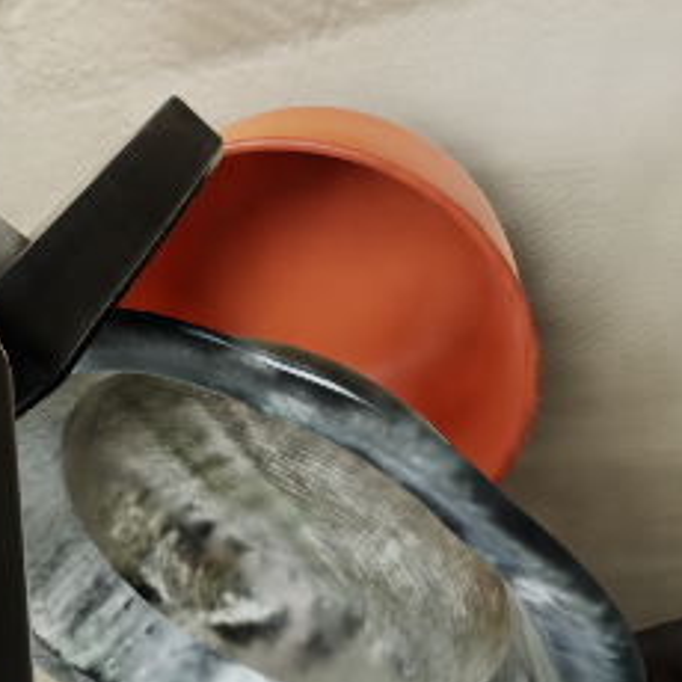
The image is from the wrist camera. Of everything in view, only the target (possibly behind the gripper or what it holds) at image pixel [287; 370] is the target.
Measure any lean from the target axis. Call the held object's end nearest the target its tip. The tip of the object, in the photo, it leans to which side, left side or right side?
right
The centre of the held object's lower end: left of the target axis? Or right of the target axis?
Right
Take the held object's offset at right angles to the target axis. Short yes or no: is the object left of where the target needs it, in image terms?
No
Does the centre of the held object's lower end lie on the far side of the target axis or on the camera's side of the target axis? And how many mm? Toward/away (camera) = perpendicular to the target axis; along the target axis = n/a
Far side, 4 mm
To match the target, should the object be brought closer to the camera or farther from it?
Closer
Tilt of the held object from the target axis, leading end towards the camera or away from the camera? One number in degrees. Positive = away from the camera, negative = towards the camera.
-15
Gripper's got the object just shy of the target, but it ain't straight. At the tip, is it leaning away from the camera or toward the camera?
Toward
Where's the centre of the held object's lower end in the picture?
[306, 455]
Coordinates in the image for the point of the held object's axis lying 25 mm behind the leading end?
[232, 609]
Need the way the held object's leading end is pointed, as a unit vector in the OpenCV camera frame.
[0.41, -0.51, 0.75]
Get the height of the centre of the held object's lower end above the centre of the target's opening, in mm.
14 mm
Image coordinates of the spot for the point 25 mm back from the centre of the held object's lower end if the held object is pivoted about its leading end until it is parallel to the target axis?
[270, 586]
